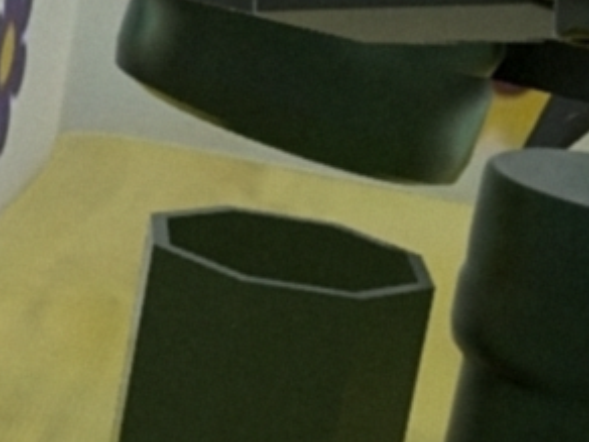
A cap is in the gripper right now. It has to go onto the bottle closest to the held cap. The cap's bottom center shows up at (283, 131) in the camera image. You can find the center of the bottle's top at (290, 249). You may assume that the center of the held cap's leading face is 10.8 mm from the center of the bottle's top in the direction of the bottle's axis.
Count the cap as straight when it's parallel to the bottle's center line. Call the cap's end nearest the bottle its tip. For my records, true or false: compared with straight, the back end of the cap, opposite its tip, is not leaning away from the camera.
False
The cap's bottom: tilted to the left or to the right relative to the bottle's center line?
Left
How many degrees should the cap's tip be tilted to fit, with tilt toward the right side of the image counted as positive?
9°
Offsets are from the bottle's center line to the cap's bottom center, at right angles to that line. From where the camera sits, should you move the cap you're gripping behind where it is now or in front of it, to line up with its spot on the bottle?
Behind
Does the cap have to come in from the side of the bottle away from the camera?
No
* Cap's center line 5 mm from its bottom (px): (302, 76)
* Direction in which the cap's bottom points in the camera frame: [-0.34, 0.93, 0.12]
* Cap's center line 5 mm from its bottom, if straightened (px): (293, 74)
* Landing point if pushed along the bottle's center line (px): (260, 251)
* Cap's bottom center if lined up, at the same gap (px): (313, 130)
